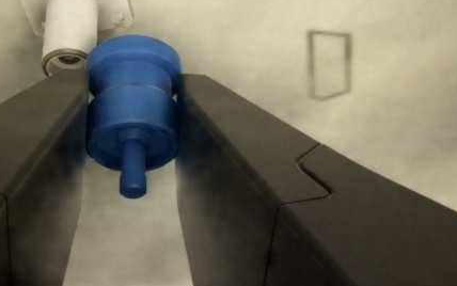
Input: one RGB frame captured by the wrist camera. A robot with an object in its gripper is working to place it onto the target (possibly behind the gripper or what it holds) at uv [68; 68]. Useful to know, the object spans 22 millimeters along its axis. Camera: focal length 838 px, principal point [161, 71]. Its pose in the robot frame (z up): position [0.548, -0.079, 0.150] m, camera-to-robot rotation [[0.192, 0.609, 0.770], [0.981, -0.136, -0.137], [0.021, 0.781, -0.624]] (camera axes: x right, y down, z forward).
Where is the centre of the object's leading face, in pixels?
[133, 64]

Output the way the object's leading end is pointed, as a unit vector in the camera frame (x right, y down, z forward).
[-0.02, -0.78, 0.63]

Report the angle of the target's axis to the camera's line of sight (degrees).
51°

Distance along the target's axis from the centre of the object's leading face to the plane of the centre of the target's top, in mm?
1 mm

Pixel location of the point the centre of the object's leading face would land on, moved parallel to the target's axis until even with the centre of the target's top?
[133, 57]

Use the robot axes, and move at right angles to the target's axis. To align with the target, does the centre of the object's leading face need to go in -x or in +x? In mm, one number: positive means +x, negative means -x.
1

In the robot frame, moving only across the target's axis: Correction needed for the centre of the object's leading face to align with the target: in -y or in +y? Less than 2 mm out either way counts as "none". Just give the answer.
-y

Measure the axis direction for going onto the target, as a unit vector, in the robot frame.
[0.00, 0.00, -1.00]

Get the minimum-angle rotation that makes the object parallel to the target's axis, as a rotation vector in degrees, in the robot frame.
[0, 0, 0]

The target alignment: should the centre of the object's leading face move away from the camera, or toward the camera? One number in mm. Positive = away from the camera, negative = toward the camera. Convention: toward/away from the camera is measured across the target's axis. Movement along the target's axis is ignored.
3

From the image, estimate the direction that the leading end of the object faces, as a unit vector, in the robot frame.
[0.01, 0.00, -1.00]

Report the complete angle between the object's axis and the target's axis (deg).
0°
